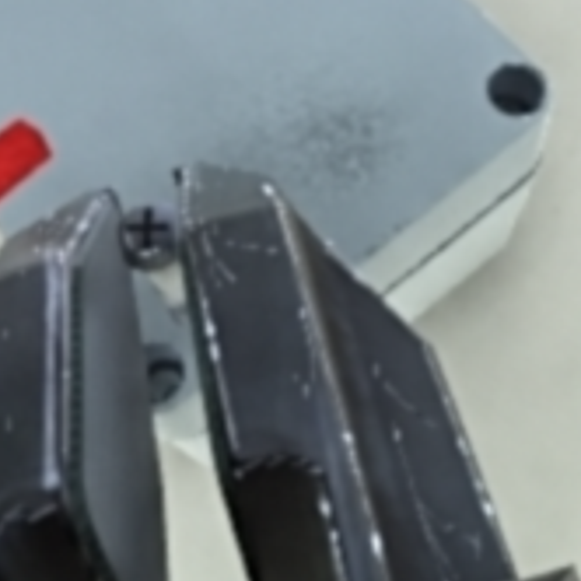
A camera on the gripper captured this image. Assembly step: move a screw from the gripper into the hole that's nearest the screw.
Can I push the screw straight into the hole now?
No. Swing the screw's rear end 6 deg down in the image, pivoting on its leading end. Shift the screw 7.5 mm left and 3.2 mm down in the image. Then guide it straight in.

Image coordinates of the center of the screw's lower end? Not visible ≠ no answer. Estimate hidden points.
[191, 313]

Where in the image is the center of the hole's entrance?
[153, 372]

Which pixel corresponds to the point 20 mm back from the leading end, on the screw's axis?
[156, 243]

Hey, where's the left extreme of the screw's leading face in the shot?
[172, 315]

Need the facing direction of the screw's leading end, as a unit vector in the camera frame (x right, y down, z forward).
[0.28, 0.39, 0.87]

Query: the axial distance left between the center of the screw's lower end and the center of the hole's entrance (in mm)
16.3 mm

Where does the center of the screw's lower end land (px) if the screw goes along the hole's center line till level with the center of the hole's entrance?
[209, 345]
